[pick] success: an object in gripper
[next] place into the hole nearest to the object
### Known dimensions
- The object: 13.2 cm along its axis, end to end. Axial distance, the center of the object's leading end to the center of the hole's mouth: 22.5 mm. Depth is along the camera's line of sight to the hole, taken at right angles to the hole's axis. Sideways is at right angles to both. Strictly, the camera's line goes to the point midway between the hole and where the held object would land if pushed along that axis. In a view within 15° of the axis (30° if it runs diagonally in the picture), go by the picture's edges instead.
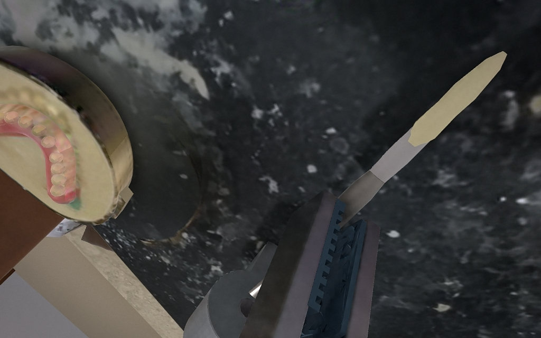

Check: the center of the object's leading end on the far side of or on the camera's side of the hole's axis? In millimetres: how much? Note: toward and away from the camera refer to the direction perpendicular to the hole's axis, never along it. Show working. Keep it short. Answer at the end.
Leading end at [253, 295], hole at [249, 309]
Gap along the axis ≈ 22.5 mm
Pushed straight in, it lands at [235, 315]
Its miss has a component of 15.0 px towards the camera
Scale that way ≈ 1.77 px/mm
Offset = 15.0 / 1.77 = 8.5 mm
Answer: 8.5 mm to the camera's side
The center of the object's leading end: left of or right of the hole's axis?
Left
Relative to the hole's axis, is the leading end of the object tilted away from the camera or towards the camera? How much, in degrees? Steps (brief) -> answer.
Leading end at [253, 295]
50 mm back along its center line: [323, 228]
If it were straight, that would be at [308, 236]
The difference has a component of 18.4 px away from the camera
At about 1.71 px/mm, that's 18.4 / 1.71 = 10.8 mm
Its rear end leans asin(10.8 / 50) = 12° that way, so its leading end points towards the camera
Answer: 12° towards
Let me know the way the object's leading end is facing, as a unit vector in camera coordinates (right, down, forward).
[-0.57, 0.70, 0.43]
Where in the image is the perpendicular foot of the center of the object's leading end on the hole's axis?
[268, 289]
